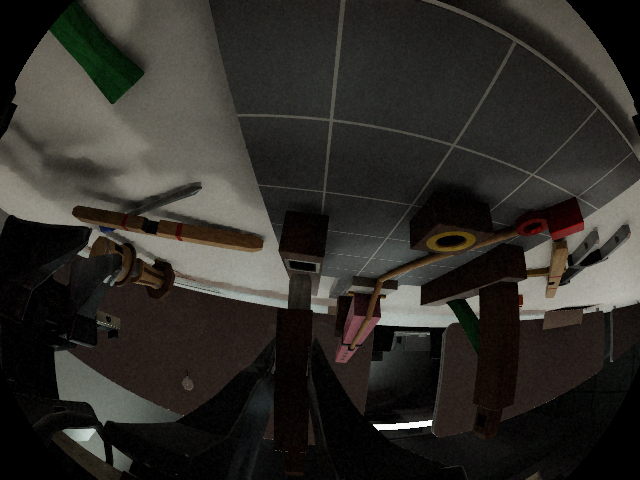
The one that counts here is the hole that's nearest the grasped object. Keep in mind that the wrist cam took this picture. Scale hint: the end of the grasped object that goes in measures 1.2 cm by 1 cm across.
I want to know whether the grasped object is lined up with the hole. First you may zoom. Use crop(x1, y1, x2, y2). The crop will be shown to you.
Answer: crop(240, 240, 390, 390)
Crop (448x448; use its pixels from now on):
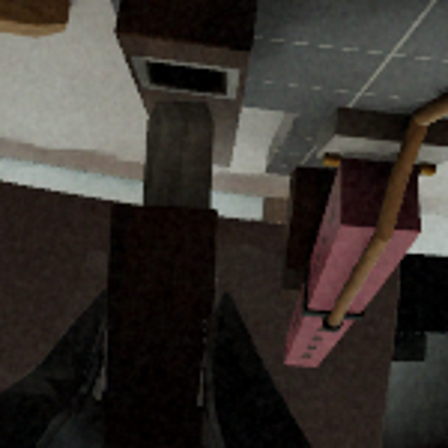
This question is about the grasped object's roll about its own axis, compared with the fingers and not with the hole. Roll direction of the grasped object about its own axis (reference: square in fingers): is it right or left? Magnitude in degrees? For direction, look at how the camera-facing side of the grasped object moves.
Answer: Right, 2°
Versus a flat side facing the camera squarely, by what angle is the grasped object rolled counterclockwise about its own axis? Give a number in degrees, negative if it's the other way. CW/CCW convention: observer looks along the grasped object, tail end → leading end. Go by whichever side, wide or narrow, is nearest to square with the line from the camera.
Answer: 3
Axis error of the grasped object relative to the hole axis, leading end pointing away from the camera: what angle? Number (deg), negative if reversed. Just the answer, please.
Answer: -3
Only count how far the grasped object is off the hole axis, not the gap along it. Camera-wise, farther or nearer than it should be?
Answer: Farther
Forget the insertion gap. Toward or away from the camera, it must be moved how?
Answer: Toward the camera
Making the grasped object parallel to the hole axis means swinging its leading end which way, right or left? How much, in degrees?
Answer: Right, 5°
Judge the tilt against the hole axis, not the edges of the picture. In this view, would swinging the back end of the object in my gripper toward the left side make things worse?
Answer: No
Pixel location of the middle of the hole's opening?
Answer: (186,79)
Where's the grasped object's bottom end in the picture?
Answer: (183,106)
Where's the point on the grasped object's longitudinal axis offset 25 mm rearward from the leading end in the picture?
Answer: (175,266)
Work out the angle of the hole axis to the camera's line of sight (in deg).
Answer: 75°
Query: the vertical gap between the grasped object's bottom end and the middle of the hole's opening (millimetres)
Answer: 3.3 mm
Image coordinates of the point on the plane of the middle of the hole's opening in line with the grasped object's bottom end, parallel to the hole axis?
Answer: (186,86)
